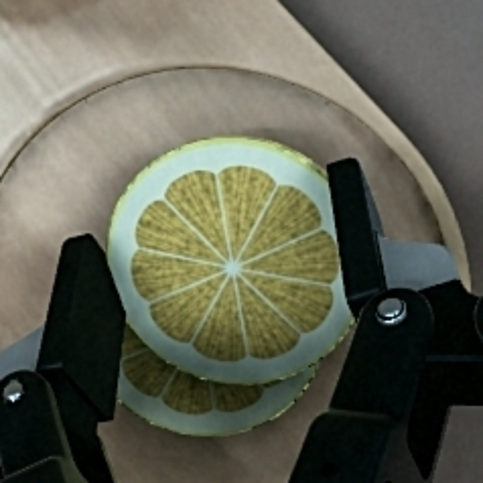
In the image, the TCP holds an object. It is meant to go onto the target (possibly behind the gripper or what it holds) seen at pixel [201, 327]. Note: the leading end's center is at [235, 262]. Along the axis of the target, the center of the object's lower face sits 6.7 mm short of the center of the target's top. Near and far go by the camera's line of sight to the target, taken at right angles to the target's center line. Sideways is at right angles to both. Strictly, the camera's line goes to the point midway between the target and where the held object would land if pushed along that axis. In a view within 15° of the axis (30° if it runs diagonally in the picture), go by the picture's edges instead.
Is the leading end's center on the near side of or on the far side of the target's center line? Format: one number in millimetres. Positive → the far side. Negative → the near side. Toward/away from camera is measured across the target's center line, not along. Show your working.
Leading end at [235, 262], target at [201, 327]
Gap along the axis ≈ 6.7 mm
Pushed straight on, it lands at [238, 255]
Its miss has a component of 80.4 px to the near side
Scale that way ≈ 4.08 px/mm
Offset = 80.4 / 4.08 = 19.7 mm
Answer: -19.7

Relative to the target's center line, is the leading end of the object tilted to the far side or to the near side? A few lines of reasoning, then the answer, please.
Leading end at [235, 262]
10 mm back along its center line: [227, 276]
If it were straight, that would be at [232, 272]
The difference has a component of 5.9 px to the far side
At about 4.55 px/mm, that's 5.9 / 4.55 = 1.3 mm
Its back end leans asin(1.3 / 10) = 7° that way, so its leading end points to the near side
Answer: near side

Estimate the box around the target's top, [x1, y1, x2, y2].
[81, 207, 325, 437]
